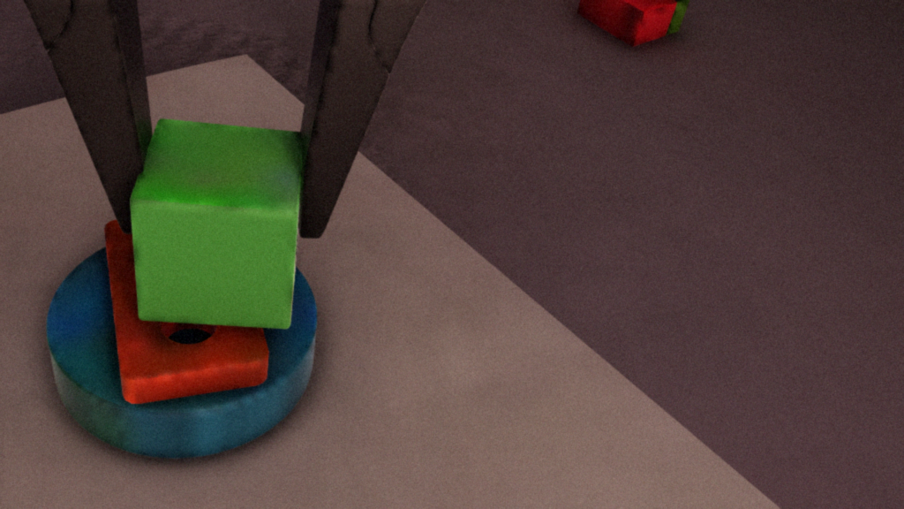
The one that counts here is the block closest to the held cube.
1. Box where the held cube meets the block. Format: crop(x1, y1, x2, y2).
crop(0, 40, 440, 480)
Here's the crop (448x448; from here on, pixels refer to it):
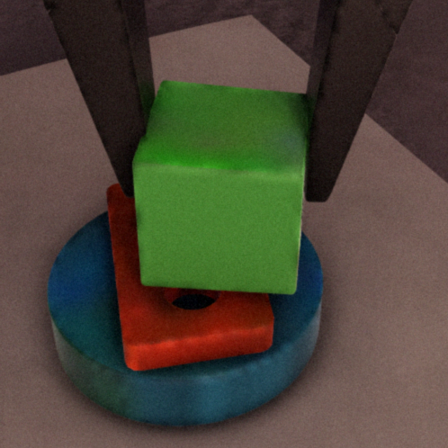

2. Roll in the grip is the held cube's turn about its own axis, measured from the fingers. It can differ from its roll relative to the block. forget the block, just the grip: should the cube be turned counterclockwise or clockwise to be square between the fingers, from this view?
counterclockwise

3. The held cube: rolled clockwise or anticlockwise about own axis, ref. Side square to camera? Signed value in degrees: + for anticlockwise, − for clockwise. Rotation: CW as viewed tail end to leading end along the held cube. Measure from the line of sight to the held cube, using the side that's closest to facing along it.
-6

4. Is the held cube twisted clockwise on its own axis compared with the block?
Yes

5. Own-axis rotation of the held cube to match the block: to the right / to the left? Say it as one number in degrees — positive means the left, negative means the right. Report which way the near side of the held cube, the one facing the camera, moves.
-16

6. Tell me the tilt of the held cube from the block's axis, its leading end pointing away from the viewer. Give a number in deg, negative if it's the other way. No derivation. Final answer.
-4

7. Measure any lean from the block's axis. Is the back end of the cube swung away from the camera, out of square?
Yes

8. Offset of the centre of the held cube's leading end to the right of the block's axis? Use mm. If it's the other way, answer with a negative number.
7.7
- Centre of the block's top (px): (186, 249)
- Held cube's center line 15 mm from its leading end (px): (228, 180)
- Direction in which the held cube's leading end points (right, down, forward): [-0.16, 0.79, 0.60]
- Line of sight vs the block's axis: 46°
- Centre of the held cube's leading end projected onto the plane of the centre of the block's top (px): (228, 249)
